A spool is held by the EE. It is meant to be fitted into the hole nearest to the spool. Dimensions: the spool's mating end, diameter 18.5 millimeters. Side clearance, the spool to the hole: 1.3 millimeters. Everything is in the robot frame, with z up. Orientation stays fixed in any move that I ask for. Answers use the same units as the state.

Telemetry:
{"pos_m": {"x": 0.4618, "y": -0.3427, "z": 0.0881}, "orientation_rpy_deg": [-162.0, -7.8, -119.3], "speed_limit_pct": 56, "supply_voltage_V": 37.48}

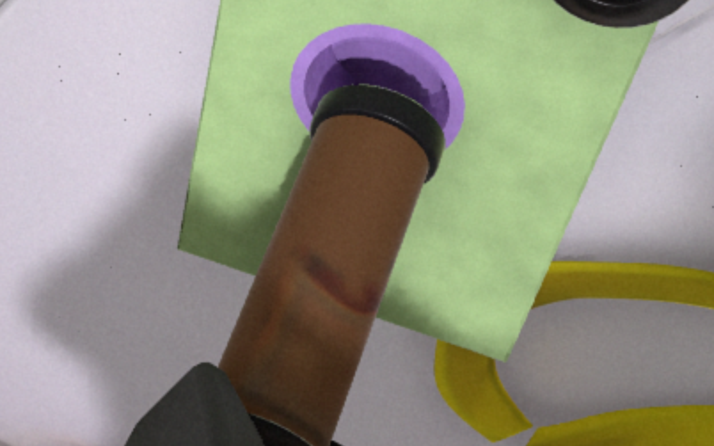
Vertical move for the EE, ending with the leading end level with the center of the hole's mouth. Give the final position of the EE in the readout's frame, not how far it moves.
{"x": 0.4618, "y": -0.3427, "z": 0.0828}
